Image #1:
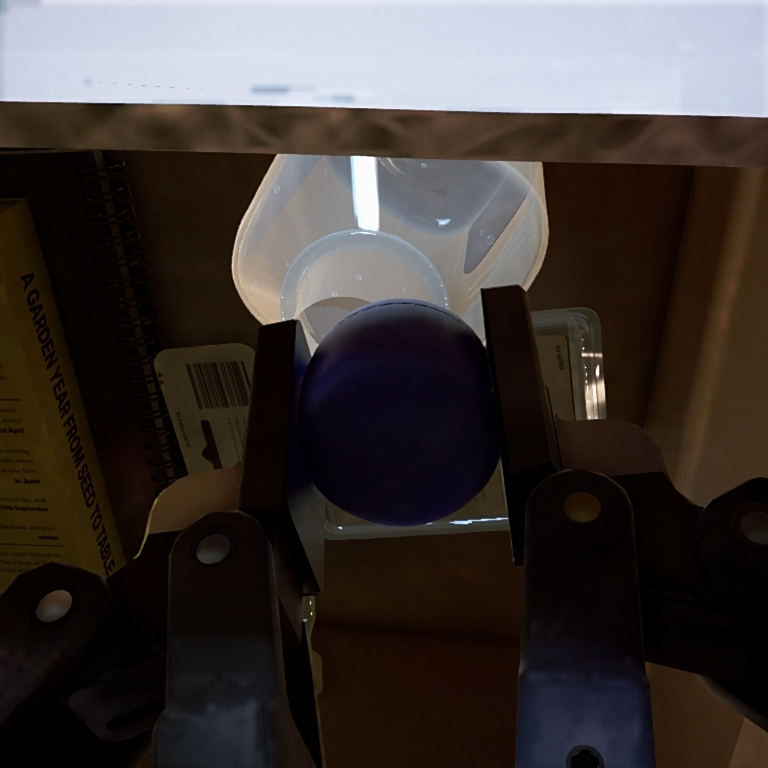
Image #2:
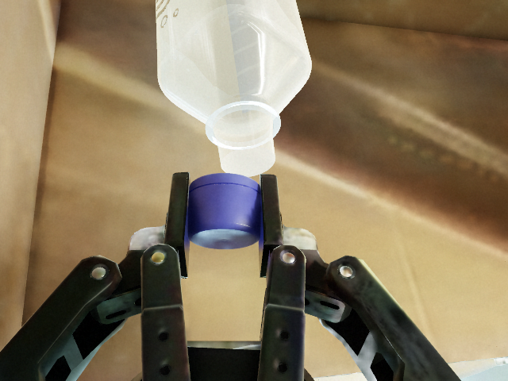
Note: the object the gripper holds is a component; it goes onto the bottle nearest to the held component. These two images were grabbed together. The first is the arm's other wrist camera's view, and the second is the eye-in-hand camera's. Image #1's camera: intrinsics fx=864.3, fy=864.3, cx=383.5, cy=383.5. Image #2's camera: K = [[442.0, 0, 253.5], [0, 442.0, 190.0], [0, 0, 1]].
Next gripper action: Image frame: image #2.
Tilt the component's back end 7° to the right and 5° toward the viewer, pivoting on its leading end. Move the component 11 mm to the right. Then slide it straight on.
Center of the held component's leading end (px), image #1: (401, 382)
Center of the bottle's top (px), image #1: (348, 357)
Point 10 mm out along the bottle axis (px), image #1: (338, 385)
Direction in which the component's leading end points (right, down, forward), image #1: [0.04, -0.40, 0.92]
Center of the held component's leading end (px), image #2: (225, 188)
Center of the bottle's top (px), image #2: (248, 162)
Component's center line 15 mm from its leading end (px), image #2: (224, 223)
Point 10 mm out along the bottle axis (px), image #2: (251, 183)
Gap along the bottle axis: 11 mm
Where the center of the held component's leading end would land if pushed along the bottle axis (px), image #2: (222, 164)
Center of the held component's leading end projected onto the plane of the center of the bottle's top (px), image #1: (409, 350)
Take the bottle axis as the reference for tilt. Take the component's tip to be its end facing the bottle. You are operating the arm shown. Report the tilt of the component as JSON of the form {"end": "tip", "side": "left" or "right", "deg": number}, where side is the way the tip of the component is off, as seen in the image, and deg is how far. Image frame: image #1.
{"end": "tip", "side": "left", "deg": 4}
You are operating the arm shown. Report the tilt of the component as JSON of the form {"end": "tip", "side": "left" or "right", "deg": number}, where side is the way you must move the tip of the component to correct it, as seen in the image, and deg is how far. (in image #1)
{"end": "tip", "side": "right", "deg": 4}
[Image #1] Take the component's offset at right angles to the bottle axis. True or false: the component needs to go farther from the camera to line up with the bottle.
True
